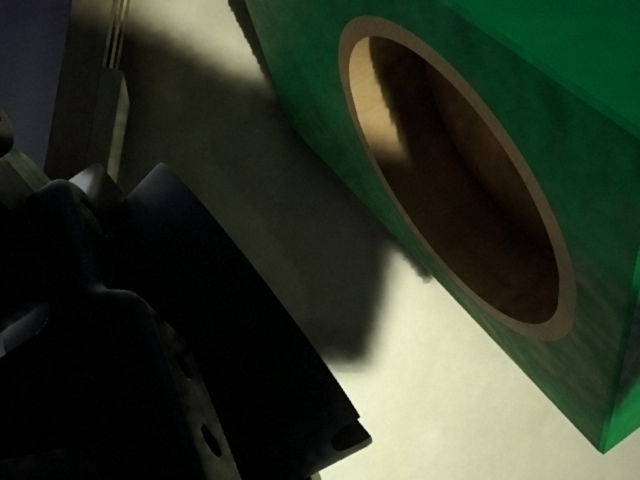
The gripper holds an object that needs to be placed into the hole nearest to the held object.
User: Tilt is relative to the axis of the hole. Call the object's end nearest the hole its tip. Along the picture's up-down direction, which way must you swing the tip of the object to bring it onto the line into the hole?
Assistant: Downward

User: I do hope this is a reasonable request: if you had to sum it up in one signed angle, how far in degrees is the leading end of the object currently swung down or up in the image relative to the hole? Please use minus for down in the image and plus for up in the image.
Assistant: +3.9°
